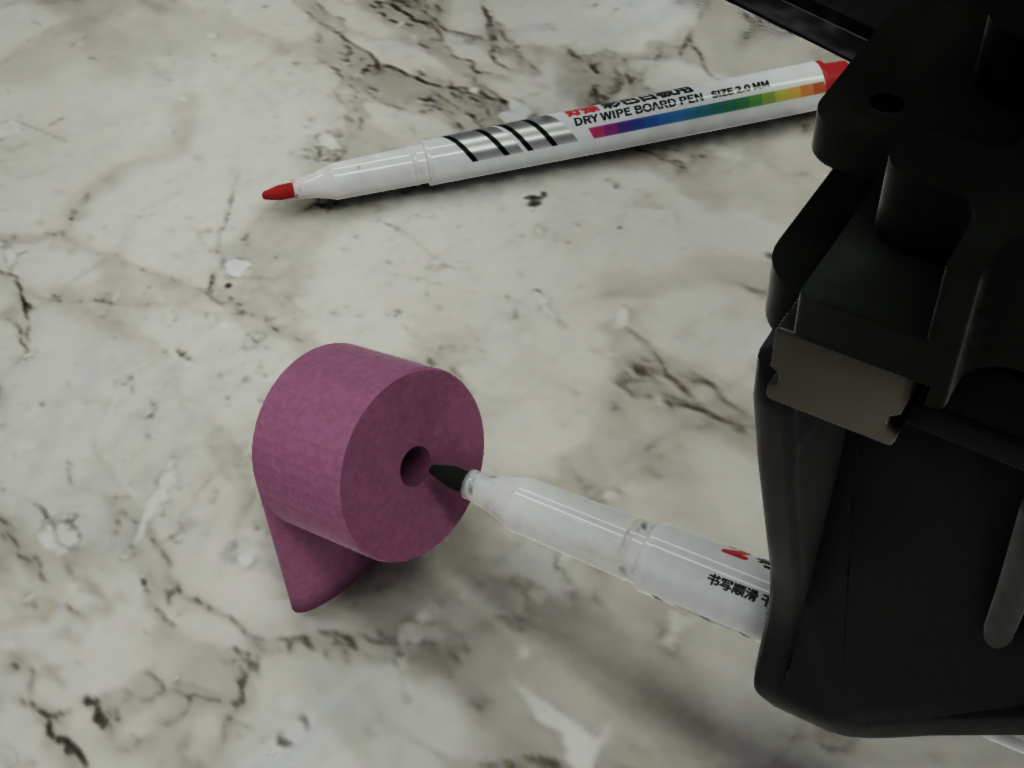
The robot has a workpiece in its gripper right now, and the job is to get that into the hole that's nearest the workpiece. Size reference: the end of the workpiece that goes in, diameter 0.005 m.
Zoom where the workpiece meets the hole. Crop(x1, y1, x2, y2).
crop(360, 360, 640, 640)
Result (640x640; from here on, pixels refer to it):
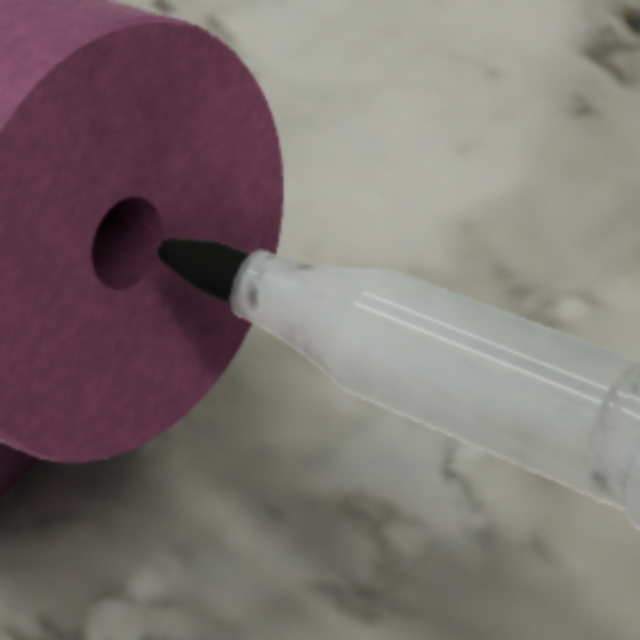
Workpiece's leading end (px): [159, 247]
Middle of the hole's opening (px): [127, 243]
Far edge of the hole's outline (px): [157, 254]
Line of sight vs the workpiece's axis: 62 deg
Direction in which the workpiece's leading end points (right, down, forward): [-0.84, -0.30, 0.45]
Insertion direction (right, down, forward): [-0.73, -0.21, 0.65]
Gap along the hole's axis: 3 mm
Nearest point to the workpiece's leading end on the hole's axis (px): [156, 253]
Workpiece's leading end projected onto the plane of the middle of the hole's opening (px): [130, 236]
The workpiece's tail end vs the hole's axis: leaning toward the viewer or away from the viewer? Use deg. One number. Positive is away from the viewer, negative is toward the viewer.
+14
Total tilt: 14 deg
